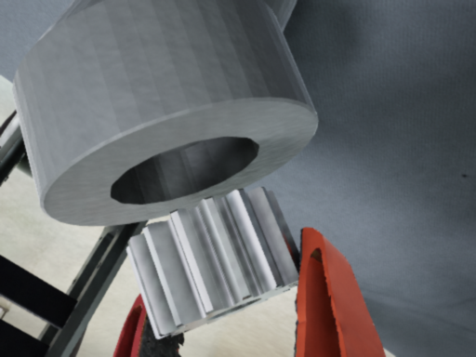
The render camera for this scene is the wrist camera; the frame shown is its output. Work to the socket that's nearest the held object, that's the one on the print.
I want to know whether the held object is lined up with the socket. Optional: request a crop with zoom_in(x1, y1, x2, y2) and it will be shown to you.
zoom_in(20, 77, 300, 357)
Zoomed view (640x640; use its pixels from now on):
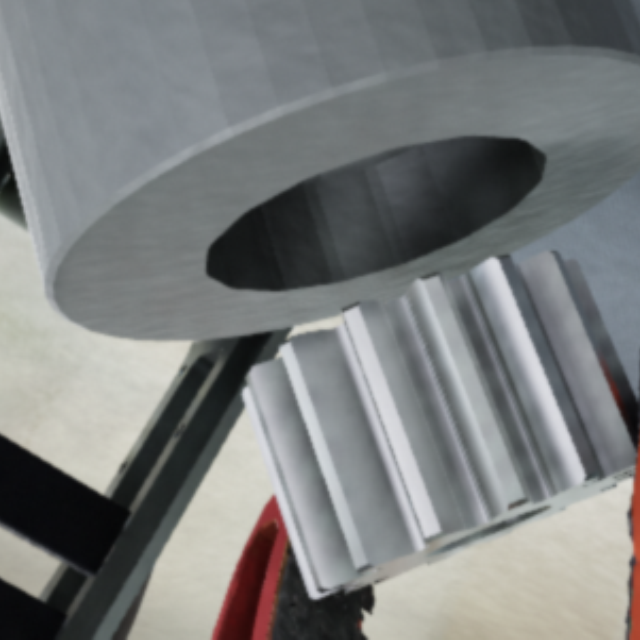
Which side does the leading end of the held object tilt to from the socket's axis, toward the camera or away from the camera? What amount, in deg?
0°
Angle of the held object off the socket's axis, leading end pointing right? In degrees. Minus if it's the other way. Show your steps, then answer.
Leading end at [412, 328]
20 mm back along its center line: [472, 487]
If it were straight, that would be at [466, 489]
The difference has a component of 6.8 px right
At about 8.76 px/mm, that's 6.8 / 8.76 = 0.8 mm
Its rear end leans asin(0.8 / 20) = 2° that way, so its leading end points left
Answer: -2
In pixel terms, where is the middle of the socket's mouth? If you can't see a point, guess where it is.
[380, 220]
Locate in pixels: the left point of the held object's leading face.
[243, 393]
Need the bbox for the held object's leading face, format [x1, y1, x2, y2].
[240, 249, 576, 398]
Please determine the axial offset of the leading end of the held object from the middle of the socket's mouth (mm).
14.1
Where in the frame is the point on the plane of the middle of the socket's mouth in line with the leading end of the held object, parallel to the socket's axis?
[376, 221]
